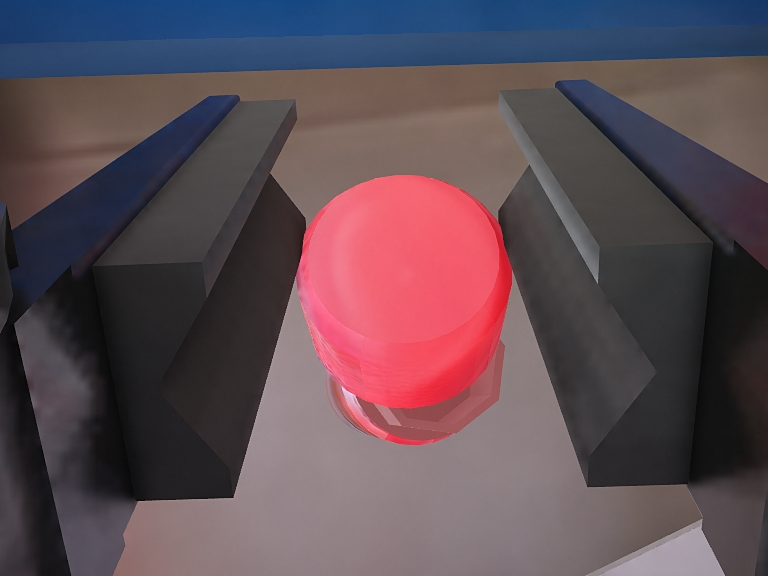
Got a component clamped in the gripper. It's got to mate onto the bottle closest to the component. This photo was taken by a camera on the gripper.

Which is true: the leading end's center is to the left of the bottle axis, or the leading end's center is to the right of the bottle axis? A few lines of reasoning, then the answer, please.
Leading end at [405, 317], bottle at [437, 363]
Gap along the axis ≈ 14.5 mm
Pushed straight on, it lands at [393, 326]
Its miss has a component of 44.2 px left
Scale that way ≈ 5.94 px/mm
Offset = 44.2 / 5.94 = 7.4 mm
=> left
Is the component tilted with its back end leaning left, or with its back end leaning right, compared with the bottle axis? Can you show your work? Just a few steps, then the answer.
Leading end at [405, 317]
20 mm back along its center line: [403, 252]
If it were straight, that would be at [427, 300]
The difference has a component of 22.4 px left
At about 7.69 px/mm, that's 22.4 / 7.69 = 2.9 mm
Its back end leans asin(2.9 / 20) = 8° that way, so its leading end points right
=> left
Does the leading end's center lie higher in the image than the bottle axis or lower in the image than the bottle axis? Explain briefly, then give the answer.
Leading end at [405, 317], bottle at [437, 363]
Gap along the axis ≈ 14.5 mm
Pushed straight on, it lands at [393, 326]
Its miss has a component of 36.6 px toward the top of the picture
Scale that way ≈ 6.0 px/mm
Offset = 36.6 / 6.0 = 6.1 mm
=> higher
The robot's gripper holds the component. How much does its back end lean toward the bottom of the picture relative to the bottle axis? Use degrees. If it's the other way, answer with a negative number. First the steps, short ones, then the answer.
Leading end at [405, 317]
20 mm back along its center line: [403, 252]
If it were straight, that would be at [427, 300]
The difference has a component of 48.6 px toward the top of the picture
At about 7.68 px/mm, that's 48.6 / 7.68 = 6.3 mm
Its back end leans asin(6.3 / 20) = 18° that way, so its leading end points toward the bottom of the picture
=> -18
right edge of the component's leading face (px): [502, 312]
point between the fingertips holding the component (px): [399, 166]
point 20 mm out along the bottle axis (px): [462, 355]
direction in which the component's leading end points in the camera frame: [0.04, 0.45, 0.89]
